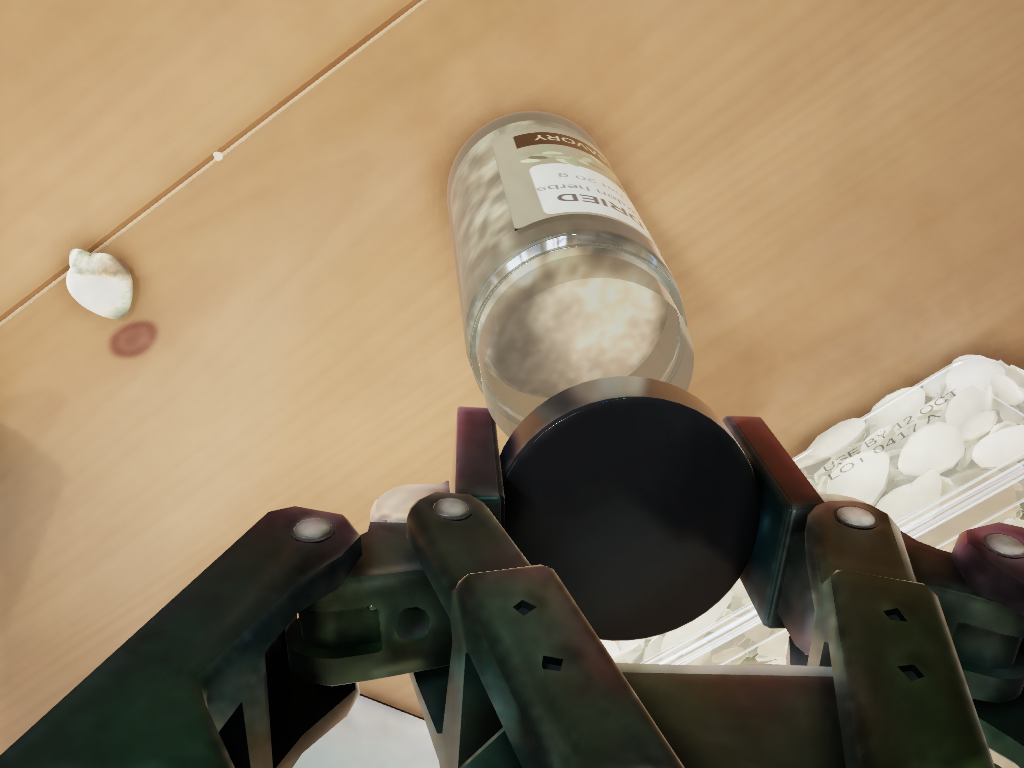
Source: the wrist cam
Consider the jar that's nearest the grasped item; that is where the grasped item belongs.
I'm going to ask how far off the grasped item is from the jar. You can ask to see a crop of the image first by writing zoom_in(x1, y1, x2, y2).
zoom_in(310, 230, 810, 730)
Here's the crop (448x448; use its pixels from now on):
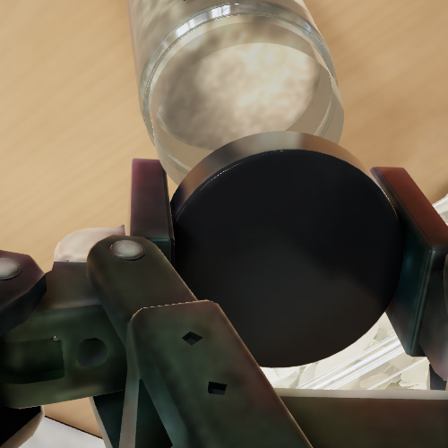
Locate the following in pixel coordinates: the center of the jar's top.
(249, 129)
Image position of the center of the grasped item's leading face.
(275, 239)
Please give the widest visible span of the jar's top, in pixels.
193 px
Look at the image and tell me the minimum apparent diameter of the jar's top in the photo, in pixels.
160 px
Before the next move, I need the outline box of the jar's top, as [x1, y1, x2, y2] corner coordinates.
[154, 42, 343, 207]
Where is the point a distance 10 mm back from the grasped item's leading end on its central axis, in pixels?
(284, 263)
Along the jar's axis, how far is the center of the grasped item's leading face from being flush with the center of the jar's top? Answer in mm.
8.8 mm
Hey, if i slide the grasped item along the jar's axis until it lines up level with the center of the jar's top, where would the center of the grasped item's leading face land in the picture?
(266, 211)
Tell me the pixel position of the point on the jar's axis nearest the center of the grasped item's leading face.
(258, 156)
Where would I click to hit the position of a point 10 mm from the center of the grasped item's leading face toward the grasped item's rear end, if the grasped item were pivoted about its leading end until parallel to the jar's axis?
(287, 274)
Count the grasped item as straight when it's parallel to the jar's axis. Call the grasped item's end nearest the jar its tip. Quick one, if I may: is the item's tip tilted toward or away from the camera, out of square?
Away
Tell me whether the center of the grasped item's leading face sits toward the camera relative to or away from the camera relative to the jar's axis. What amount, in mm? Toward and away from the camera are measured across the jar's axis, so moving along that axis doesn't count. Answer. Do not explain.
Away, 19.6 mm
